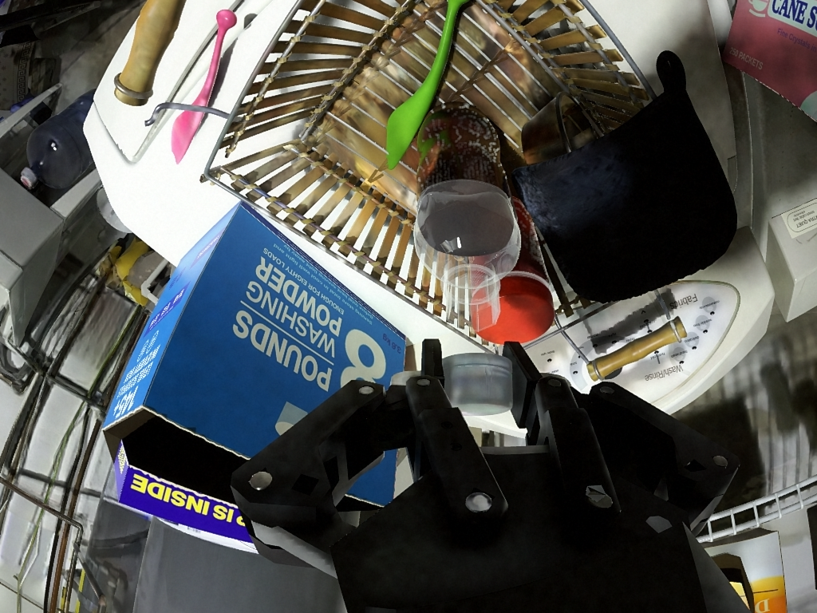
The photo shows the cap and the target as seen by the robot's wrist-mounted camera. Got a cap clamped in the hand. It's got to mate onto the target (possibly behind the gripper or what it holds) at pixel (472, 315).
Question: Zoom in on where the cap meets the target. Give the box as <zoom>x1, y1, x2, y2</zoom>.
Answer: <zoom>380, 270, 590, 480</zoom>
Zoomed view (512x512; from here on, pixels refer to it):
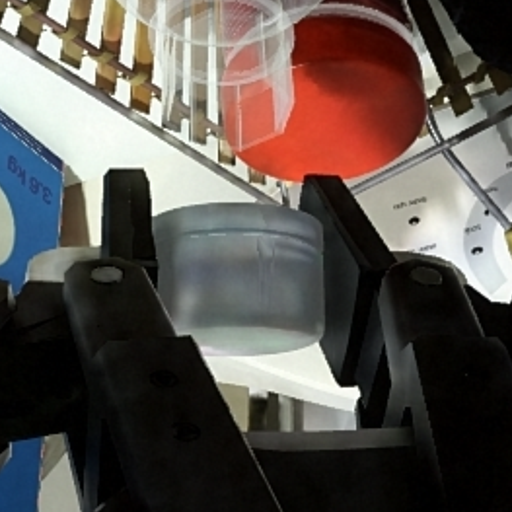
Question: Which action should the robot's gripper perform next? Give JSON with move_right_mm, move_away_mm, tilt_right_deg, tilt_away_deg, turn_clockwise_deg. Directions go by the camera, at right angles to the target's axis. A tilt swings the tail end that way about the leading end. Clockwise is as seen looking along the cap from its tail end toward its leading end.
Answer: {"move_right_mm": -0.4, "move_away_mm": 7.1, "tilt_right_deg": 0, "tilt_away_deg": -14, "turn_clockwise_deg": 0}
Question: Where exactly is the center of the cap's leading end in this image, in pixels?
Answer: (231, 231)
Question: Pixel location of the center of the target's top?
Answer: (226, 112)
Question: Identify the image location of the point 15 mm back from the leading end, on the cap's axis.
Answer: (232, 317)
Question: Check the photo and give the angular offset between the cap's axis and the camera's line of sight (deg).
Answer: 73°
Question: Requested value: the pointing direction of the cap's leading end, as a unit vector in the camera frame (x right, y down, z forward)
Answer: [0.05, -0.90, 0.43]
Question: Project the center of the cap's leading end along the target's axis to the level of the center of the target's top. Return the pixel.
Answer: (227, 88)
